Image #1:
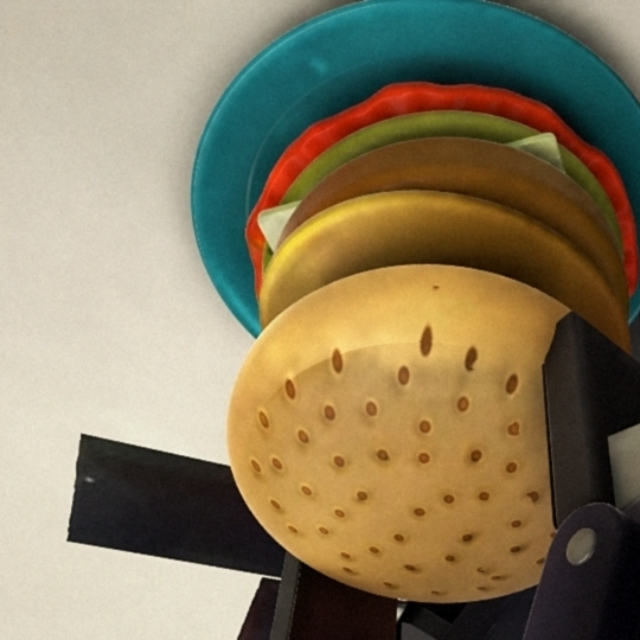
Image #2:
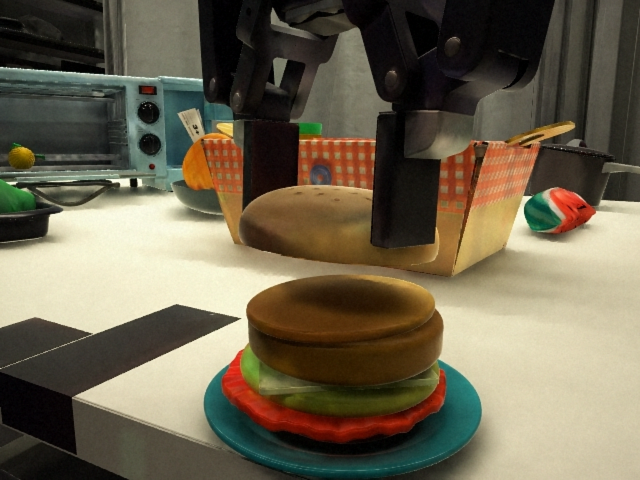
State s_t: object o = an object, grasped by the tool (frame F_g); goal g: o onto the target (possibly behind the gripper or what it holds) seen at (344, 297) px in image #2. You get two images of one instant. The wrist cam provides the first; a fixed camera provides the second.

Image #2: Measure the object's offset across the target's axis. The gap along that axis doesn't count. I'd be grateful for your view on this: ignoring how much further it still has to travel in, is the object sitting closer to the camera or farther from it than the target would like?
farther

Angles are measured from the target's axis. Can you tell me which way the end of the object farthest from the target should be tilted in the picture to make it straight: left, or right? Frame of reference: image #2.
Left

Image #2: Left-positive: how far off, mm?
2.9 mm

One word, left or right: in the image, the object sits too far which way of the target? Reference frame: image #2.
left

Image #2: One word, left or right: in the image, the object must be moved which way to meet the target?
right

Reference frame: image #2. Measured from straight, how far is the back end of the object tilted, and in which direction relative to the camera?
4°, away from the camera

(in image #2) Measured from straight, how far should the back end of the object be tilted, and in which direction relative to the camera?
4°, toward the camera
